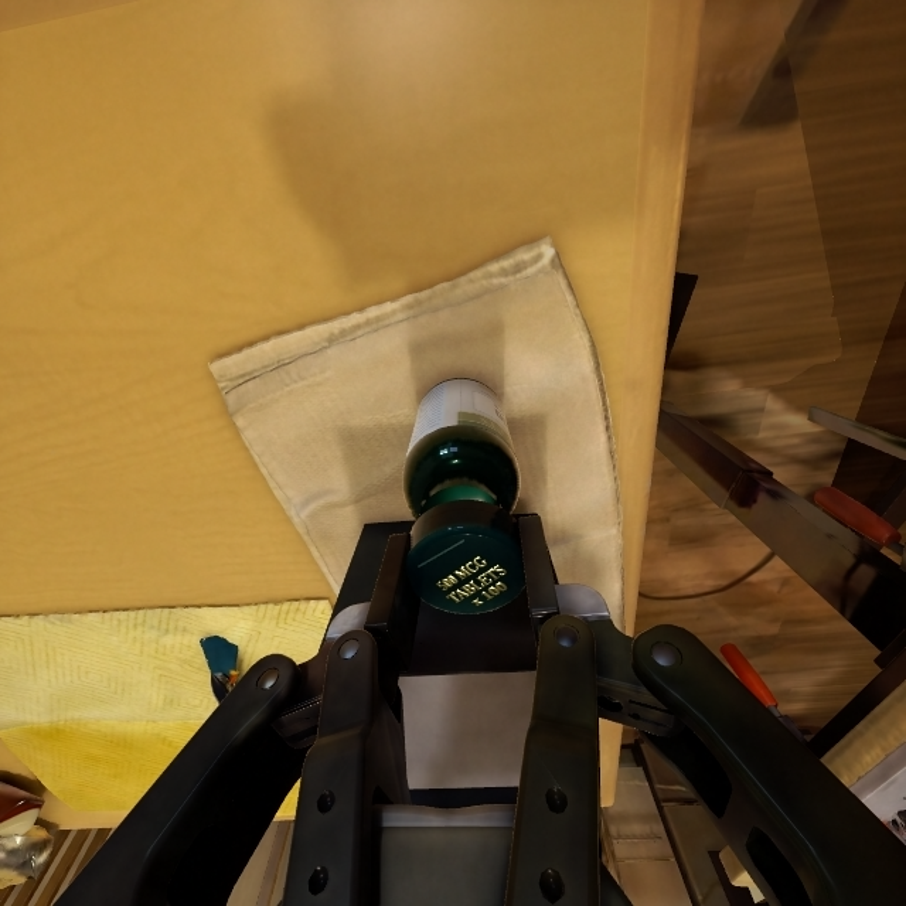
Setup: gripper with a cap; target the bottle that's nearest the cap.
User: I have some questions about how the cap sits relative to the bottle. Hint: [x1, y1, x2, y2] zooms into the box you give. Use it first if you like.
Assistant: [370, 440, 530, 600]
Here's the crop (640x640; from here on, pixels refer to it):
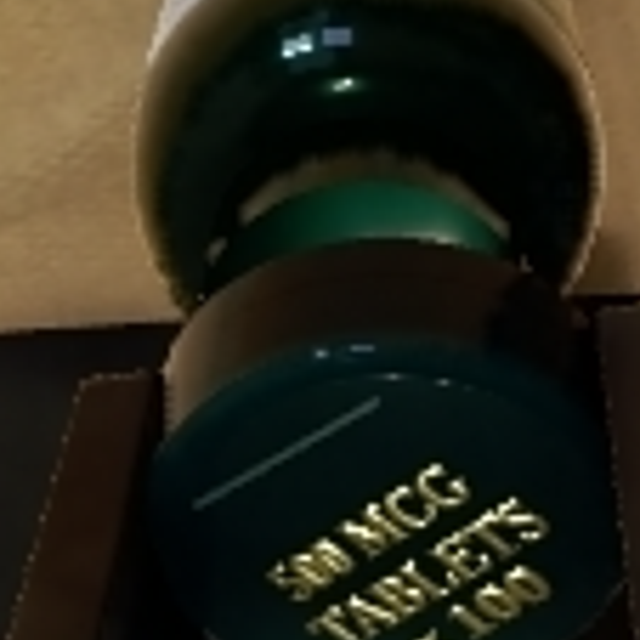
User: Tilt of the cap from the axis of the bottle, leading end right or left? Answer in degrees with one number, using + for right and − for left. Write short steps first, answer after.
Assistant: Leading end at (388, 415)
10 mm back along its center line: (389, 503)
If it were straight, that would be at (390, 497)
The difference has a component of 0.9 px left
At about 12.38 px/mm, that's 0.9 / 12.38 = 0.1 mm
Its back end leans asin(0.1 / 10) = 1° that way, so its leading end points right
So: 1
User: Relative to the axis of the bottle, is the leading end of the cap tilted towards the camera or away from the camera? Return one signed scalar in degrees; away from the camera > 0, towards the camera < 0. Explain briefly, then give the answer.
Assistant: If it were straight, the cap would be seen about 40° from end-on
It's seen about 44° from end-on
Its back end leans 44 - 40 = 4° away from the camera, so its leading end points towards the camera
So: -4
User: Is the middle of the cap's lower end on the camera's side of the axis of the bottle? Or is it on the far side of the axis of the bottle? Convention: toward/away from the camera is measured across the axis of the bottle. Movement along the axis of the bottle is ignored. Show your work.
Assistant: Leading end at (388, 415), bottle at (367, 325)
Gap along the axis ≈ 8.0 mm
Pushed straight on, it lands at (387, 357)
Its miss has a component of 31.4 px away from the camera
Scale that way ≈ 8.87 px/mm
Offset = 31.4 / 8.87 = 3.5 mm
So: far side
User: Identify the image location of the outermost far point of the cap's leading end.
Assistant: (390, 571)
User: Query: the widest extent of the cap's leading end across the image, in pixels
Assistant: 459
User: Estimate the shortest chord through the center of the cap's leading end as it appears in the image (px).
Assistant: 338
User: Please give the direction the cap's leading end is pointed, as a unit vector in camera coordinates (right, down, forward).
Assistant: [0.02, -0.51, 0.86]
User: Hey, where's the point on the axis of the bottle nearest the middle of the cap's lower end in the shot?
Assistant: (367, 382)
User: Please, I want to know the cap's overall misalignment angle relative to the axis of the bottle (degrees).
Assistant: 4
